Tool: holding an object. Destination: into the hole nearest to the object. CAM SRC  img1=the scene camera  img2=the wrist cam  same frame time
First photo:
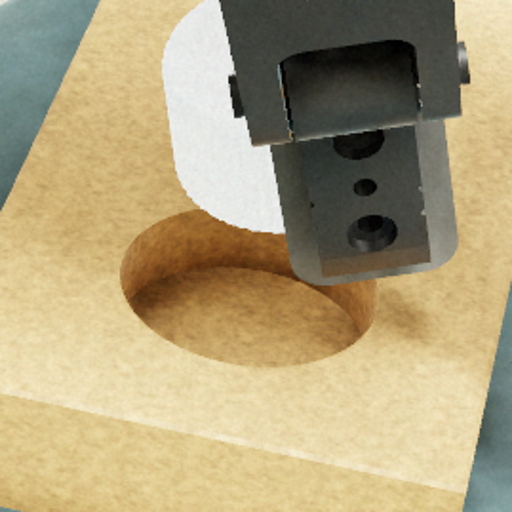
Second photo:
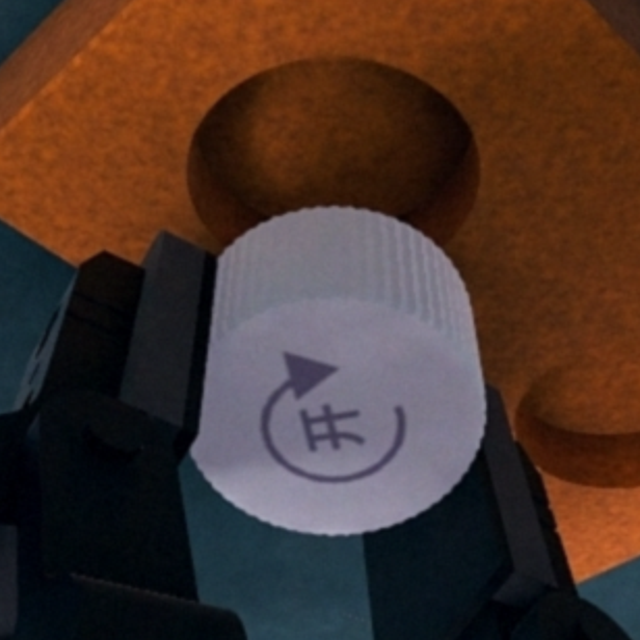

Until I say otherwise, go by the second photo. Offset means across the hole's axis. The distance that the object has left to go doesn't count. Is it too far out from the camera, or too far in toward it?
Too far out from the camera, 4 mm.
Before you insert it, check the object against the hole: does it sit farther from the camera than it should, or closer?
Farther
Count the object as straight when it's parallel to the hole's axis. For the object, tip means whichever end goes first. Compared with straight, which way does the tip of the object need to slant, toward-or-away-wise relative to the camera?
Toward the camera
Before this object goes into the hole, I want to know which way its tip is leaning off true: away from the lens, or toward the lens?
Away from the lens
